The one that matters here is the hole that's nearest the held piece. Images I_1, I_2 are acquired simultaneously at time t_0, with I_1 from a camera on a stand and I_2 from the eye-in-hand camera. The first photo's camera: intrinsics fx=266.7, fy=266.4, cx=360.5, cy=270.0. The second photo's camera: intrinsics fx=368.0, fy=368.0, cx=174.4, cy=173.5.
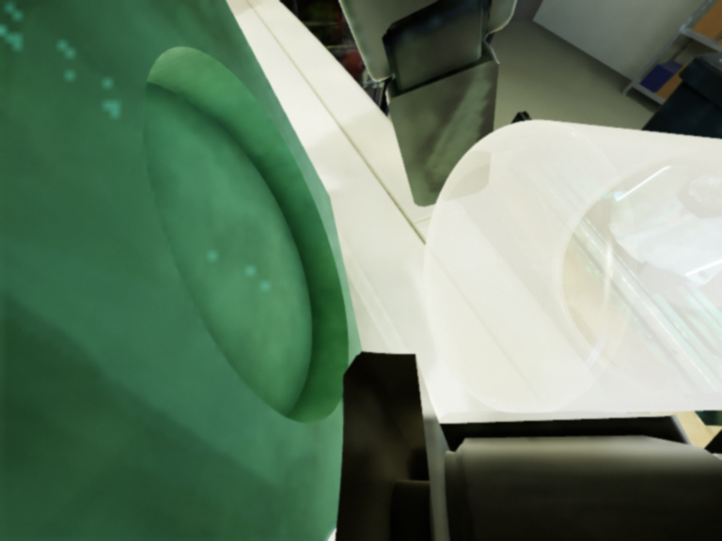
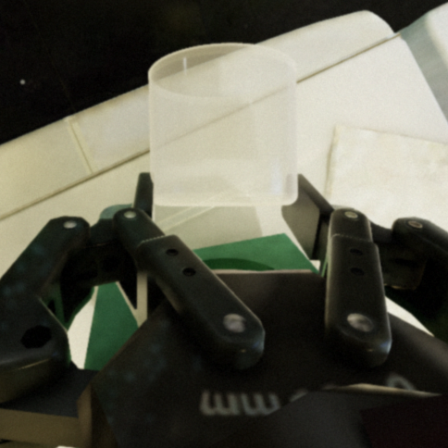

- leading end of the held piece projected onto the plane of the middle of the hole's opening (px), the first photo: [329, 307]

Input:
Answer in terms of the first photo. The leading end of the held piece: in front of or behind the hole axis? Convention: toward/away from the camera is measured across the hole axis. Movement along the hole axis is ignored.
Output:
behind
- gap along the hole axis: 35.0 mm
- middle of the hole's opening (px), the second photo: [216, 301]
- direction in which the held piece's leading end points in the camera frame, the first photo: [-0.99, -0.03, -0.15]
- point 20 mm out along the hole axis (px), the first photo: [386, 214]

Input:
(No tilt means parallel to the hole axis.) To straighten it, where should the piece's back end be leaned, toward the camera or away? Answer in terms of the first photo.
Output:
It should be leaned toward the camera.

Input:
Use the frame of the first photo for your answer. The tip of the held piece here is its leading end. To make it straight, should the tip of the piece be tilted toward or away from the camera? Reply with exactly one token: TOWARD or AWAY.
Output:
AWAY

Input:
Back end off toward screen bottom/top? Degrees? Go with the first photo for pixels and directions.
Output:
Toward screen bottom, 19°

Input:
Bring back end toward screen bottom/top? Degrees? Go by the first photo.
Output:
Toward screen top, 19°
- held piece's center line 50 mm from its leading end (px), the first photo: [643, 274]
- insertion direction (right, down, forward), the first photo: [-0.95, 0.29, 0.12]
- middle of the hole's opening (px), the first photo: [296, 244]
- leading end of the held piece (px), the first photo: [468, 267]
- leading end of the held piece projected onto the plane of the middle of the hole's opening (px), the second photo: [230, 275]
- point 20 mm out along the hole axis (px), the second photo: [211, 258]
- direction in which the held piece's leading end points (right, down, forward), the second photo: [0.00, 0.99, -0.10]
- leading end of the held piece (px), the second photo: [222, 205]
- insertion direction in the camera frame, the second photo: [0.15, 0.95, 0.29]

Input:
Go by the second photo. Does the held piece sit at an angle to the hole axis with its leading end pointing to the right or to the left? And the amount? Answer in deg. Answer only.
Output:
left, 6°

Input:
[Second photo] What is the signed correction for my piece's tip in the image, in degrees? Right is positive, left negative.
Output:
6°
